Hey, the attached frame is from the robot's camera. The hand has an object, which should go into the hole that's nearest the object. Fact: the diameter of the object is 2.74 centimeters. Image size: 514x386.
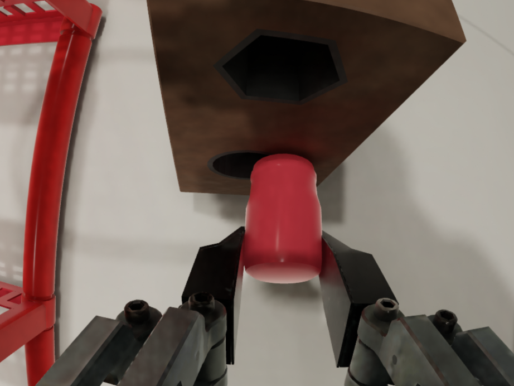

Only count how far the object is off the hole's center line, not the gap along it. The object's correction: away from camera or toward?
Away from the camera.

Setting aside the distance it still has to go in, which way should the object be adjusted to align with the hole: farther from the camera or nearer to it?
Farther

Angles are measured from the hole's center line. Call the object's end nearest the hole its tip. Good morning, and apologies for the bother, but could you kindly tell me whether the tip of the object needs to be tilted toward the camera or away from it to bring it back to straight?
Toward

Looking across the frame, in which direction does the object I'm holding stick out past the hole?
To the right.
